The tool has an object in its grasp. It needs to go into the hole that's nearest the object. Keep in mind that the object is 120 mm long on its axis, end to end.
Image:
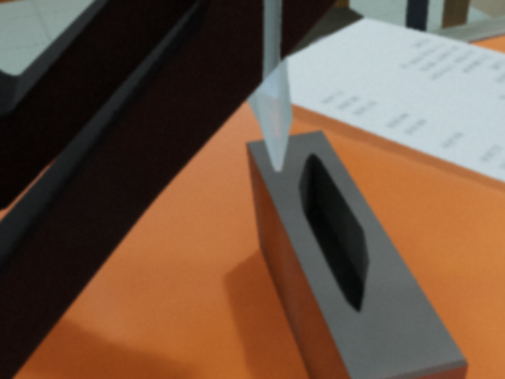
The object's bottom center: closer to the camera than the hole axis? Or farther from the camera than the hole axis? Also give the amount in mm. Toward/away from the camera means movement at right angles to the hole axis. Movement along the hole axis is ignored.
1 mm farther
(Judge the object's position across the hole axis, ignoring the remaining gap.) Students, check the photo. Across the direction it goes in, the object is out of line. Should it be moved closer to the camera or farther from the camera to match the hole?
Closer
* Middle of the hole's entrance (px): [332, 220]
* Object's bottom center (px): [258, 97]
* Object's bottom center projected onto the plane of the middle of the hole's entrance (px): [271, 220]
